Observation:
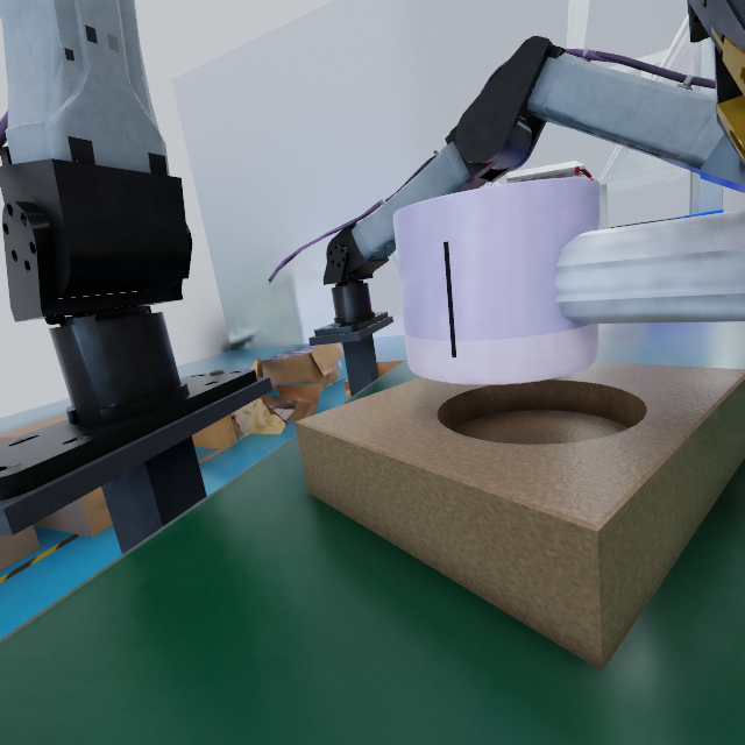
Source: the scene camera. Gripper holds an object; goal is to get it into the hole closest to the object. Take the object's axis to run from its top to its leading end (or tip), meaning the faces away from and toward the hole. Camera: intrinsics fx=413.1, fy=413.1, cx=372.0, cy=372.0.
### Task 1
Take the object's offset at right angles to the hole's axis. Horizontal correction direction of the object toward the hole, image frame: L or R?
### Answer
R

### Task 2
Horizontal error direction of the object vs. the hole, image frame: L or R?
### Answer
L

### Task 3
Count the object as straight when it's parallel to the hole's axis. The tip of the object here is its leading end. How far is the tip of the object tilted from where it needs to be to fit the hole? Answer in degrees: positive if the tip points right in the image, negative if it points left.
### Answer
-2°

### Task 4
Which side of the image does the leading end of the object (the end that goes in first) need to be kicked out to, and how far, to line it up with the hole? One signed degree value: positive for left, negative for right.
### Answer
-2°

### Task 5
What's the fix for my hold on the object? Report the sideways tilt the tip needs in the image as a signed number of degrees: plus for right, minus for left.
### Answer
2°
